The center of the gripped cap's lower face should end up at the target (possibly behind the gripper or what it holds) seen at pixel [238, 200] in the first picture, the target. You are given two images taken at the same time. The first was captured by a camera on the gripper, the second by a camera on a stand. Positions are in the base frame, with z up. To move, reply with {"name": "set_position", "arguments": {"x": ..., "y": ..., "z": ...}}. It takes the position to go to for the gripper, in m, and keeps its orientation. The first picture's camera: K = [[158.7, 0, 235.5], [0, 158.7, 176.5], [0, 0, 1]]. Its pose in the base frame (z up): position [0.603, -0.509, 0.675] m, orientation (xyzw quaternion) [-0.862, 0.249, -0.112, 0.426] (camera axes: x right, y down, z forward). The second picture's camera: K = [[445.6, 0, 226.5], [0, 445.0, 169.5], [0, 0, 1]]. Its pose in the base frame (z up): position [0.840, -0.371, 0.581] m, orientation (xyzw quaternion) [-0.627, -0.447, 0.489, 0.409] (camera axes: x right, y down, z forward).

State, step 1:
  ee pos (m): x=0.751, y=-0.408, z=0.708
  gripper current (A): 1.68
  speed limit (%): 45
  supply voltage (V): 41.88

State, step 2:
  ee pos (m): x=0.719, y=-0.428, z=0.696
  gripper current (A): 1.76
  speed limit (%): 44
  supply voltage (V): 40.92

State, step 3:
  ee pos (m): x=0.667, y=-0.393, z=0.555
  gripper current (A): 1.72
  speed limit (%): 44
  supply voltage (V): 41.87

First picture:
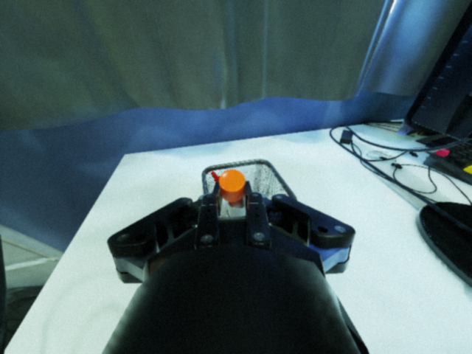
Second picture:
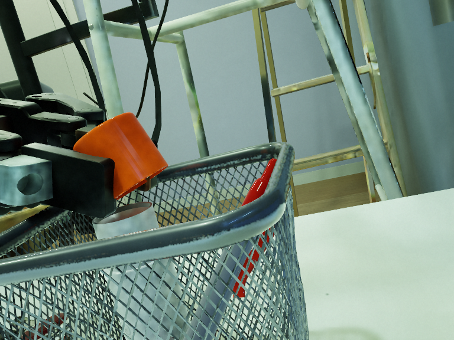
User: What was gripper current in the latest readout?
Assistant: 1.72 A
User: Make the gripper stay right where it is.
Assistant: {"name": "set_position", "arguments": {"x": 0.667, "y": -0.393, "z": 0.555}}
